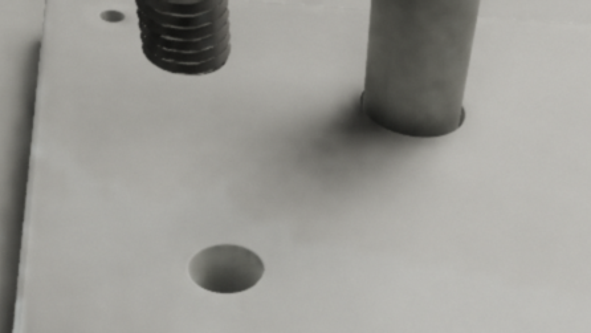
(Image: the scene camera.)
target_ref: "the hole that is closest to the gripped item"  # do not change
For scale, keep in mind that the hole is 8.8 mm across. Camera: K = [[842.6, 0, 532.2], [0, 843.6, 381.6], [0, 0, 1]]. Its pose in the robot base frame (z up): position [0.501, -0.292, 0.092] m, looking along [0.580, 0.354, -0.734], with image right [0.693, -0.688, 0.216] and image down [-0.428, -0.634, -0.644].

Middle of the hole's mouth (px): (226, 267)
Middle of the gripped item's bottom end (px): (187, 52)
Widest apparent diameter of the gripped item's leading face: 89 px
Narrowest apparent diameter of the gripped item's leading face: 52 px
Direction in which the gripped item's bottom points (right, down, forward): [-0.24, 0.54, 0.80]
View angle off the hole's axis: 47°
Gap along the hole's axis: 30 mm
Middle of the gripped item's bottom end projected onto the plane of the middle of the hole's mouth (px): (207, 273)
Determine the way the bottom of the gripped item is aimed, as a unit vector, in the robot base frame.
[0.07, 0.11, -0.99]
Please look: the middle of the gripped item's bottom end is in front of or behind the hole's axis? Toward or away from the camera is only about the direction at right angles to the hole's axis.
In front
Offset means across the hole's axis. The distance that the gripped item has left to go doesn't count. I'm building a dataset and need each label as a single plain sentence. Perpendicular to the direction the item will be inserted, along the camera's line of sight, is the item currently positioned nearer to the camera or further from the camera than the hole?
It is positioned nearer to the camera.
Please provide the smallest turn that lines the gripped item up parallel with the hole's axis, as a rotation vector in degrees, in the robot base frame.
[-6, 4, 0]
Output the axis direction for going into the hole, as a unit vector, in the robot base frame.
[0.00, 0.00, -1.00]
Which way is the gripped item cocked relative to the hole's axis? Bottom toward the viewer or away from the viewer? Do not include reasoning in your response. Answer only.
Away
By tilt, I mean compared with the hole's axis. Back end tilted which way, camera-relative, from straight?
Toward the camera.
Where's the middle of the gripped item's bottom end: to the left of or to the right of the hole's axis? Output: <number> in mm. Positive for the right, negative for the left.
-2
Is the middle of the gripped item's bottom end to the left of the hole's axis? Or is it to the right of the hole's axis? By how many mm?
2 mm left
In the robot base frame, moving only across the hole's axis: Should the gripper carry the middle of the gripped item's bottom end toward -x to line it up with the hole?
No
